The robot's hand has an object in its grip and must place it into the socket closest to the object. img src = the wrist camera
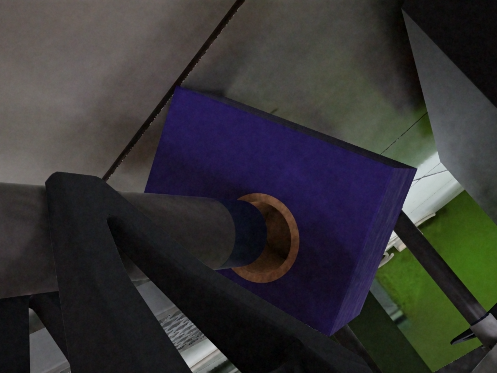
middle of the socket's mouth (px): (257, 238)
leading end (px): (238, 233)
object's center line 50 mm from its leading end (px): (148, 235)
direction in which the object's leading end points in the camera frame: [0.49, 0.06, 0.87]
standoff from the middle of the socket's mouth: 19.9 mm
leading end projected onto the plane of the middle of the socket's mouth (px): (263, 228)
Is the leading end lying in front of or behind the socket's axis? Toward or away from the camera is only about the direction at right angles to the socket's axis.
in front
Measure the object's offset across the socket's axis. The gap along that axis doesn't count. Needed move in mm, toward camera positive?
-3.1 mm
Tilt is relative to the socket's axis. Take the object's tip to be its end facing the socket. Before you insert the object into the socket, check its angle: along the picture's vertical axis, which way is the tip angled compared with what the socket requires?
Down
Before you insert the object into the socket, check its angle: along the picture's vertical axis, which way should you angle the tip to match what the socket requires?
Up
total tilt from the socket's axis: 5 deg
